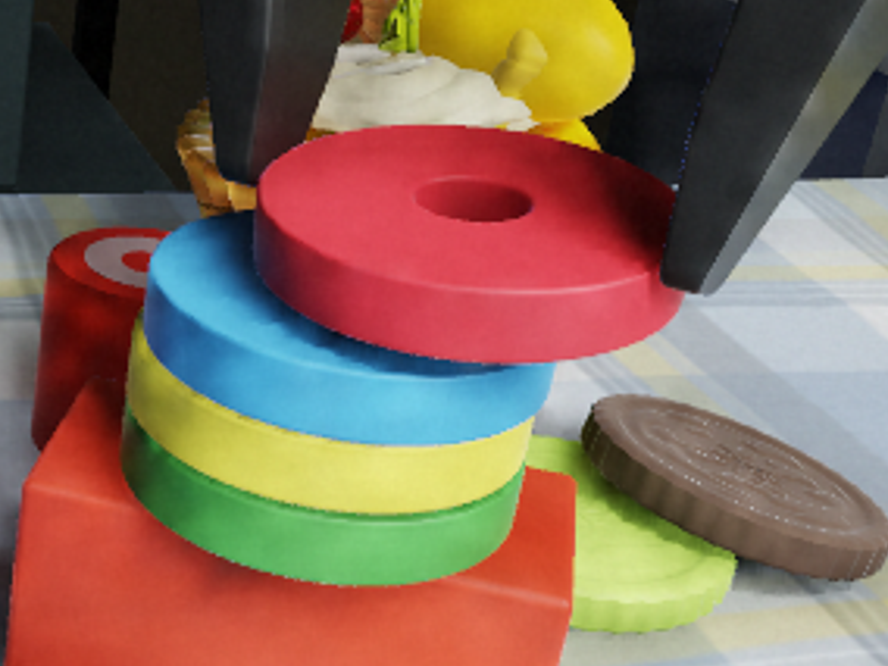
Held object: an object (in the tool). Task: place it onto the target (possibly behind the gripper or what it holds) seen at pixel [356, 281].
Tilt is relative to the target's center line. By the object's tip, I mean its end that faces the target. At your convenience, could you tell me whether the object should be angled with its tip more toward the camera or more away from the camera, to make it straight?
Toward
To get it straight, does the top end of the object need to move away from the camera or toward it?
Away
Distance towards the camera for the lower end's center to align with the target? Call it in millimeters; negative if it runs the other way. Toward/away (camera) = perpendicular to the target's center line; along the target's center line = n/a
-1
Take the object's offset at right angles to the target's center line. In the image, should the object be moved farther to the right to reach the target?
No
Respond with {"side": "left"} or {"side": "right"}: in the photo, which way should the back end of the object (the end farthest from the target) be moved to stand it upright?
{"side": "right"}
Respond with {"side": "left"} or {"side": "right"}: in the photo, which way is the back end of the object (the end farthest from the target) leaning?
{"side": "left"}
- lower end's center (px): (464, 267)
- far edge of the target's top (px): (374, 213)
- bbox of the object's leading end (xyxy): [252, 187, 683, 366]
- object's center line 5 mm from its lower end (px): (469, 223)
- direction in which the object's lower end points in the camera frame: [-0.02, 0.90, 0.44]
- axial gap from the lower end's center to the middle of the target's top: 4 mm
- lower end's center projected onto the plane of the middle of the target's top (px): (457, 302)
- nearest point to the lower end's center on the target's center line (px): (362, 247)
